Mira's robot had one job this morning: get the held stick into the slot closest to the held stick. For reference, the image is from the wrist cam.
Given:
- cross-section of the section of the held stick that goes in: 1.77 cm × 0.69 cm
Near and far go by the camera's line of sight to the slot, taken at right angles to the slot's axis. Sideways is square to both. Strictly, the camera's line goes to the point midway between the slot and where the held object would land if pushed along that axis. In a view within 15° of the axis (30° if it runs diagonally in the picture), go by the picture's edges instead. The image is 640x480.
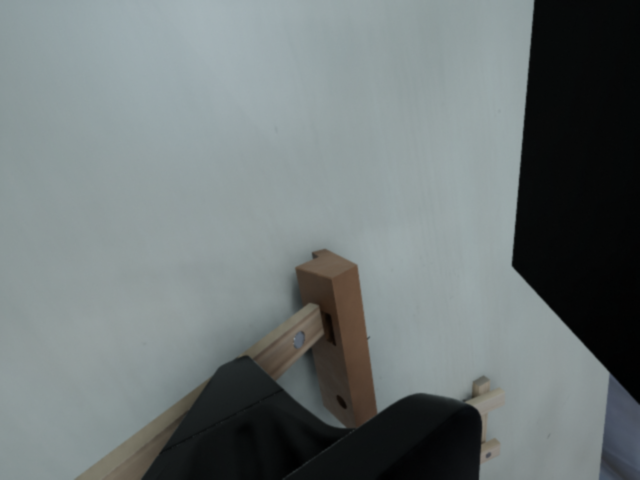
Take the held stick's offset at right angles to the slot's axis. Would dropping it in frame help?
Yes

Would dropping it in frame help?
Yes

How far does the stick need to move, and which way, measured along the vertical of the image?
7.5 mm toward the bottom

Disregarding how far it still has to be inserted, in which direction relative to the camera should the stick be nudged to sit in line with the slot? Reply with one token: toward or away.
toward

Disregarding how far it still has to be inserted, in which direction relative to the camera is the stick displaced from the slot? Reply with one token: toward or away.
away

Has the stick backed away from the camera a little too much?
Yes

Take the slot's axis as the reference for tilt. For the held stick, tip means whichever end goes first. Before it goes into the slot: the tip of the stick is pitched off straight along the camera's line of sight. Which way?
Away from the lens

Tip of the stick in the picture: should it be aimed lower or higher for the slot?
lower

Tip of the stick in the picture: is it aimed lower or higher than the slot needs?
higher
